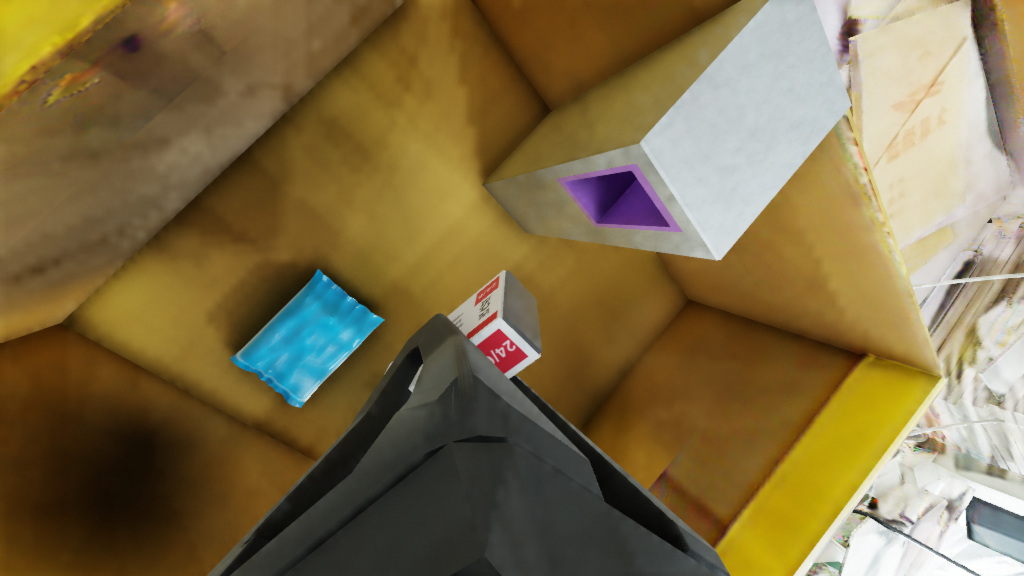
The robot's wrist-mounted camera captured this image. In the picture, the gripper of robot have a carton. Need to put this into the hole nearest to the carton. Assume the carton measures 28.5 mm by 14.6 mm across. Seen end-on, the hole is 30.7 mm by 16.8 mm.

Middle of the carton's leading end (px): (523, 306)
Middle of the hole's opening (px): (610, 201)
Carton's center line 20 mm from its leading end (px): (470, 347)
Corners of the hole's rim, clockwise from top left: (563, 181), (631, 170), (670, 227), (596, 223)
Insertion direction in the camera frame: [0.67, -0.74, 0.09]
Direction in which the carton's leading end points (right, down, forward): [0.75, -0.60, -0.29]
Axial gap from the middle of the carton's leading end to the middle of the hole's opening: 34.8 mm
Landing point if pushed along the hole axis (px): (607, 213)
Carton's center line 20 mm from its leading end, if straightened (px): (472, 362)
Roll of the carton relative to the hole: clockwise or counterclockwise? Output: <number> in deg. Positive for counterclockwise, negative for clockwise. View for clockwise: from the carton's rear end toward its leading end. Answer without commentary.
4
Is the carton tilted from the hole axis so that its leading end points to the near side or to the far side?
Near side
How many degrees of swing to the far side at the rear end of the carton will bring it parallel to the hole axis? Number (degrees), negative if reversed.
-22
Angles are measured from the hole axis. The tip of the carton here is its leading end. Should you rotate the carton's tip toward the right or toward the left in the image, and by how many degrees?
Toward the left, 10°
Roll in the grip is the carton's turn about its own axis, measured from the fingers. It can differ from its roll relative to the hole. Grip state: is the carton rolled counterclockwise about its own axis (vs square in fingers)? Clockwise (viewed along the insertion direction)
Yes
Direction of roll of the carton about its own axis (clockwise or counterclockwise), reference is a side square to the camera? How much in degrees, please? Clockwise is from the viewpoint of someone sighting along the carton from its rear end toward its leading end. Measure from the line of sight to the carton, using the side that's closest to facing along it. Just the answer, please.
23° clockwise
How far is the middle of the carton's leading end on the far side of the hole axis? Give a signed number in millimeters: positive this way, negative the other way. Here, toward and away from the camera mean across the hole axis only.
6.6
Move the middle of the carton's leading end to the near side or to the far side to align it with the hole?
Near side
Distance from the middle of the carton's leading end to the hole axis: 6.8 mm
